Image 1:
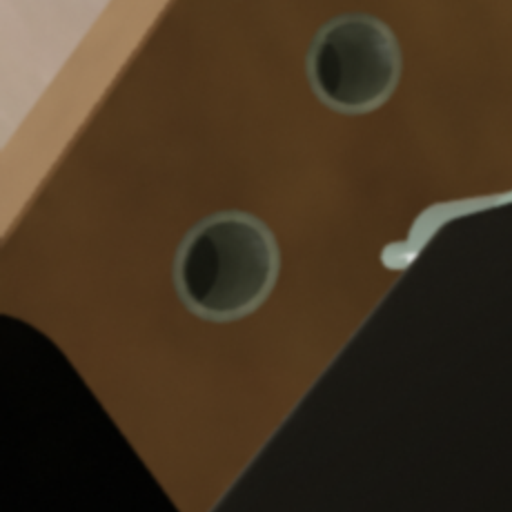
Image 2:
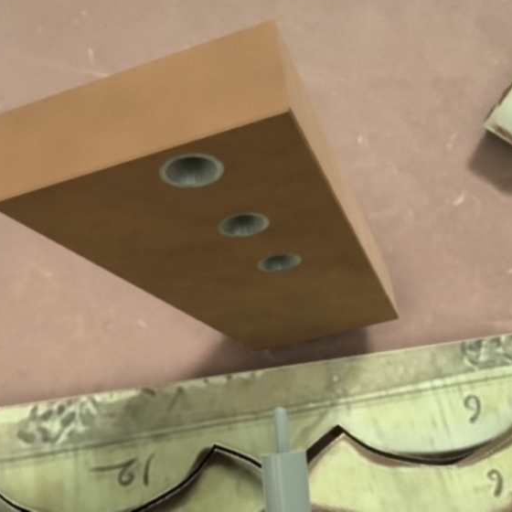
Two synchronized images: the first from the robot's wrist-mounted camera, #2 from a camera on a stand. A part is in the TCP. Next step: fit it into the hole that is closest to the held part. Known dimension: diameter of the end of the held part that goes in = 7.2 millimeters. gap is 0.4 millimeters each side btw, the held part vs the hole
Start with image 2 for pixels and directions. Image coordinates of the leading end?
[279, 406]
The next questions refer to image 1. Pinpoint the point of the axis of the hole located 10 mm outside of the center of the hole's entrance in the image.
[277, 263]
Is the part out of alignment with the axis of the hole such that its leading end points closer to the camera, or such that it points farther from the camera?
Closer
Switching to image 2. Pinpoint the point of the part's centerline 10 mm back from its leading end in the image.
[284, 471]
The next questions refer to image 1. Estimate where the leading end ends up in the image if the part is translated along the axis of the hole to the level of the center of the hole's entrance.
[197, 265]
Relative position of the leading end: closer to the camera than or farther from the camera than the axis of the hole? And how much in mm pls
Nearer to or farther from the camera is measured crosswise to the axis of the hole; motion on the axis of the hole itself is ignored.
2.7 mm closer
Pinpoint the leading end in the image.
[386, 257]
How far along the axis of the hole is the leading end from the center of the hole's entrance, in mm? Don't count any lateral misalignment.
34.6 mm
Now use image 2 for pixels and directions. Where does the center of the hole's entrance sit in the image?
[243, 225]
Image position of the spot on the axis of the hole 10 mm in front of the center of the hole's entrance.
[249, 273]
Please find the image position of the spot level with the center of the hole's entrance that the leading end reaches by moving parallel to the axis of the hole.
[252, 219]
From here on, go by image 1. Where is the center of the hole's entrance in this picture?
[227, 265]
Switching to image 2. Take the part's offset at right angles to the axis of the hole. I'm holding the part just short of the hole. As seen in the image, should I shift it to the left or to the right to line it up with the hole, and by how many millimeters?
To the left, 1.9 mm
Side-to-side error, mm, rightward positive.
1.9 mm
